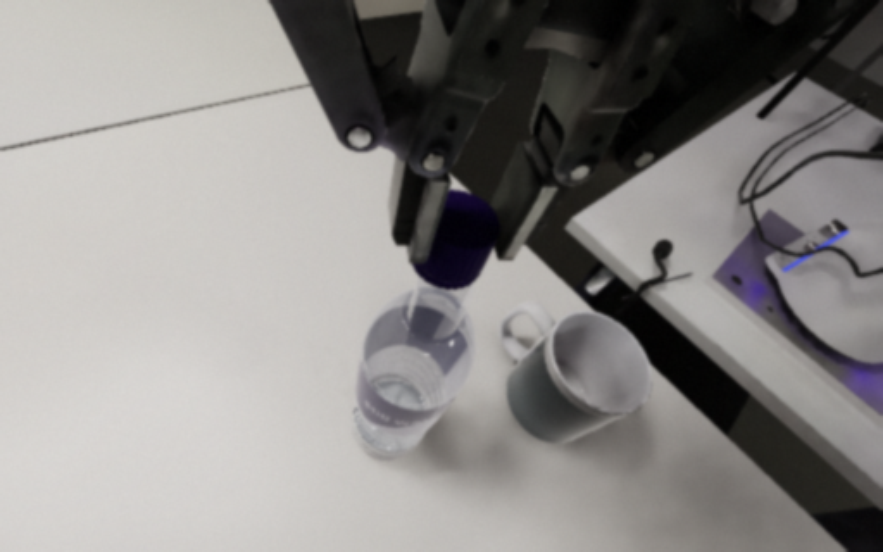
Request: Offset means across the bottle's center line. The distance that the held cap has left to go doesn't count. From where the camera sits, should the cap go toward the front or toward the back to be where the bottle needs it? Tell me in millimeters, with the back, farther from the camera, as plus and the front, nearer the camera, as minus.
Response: -4.0 mm
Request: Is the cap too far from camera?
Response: Yes
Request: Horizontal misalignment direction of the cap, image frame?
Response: left
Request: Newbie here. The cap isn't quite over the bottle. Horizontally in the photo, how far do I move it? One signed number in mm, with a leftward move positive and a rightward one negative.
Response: -4.2 mm
